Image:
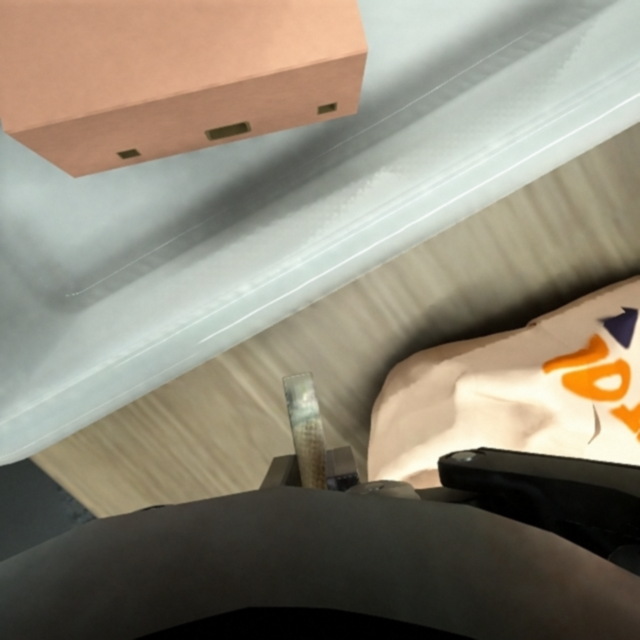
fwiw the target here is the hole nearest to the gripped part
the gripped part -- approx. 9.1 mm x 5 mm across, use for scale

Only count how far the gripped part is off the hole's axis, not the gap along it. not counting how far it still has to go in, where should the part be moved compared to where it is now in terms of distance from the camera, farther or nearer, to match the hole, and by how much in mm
nearer, 1.8 mm
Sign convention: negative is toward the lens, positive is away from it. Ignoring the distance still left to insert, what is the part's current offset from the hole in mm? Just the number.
1.8
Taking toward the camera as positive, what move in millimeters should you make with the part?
1.8 mm
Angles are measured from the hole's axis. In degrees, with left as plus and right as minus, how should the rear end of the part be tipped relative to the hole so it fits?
-2.7°
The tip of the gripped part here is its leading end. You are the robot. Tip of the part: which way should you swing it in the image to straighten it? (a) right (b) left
b
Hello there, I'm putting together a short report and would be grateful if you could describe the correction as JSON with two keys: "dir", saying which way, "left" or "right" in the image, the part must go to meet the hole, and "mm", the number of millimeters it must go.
{"dir": "left", "mm": 3.6}
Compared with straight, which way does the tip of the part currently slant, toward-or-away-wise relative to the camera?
Away from the camera
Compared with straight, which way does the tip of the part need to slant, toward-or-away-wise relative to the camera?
Toward the camera
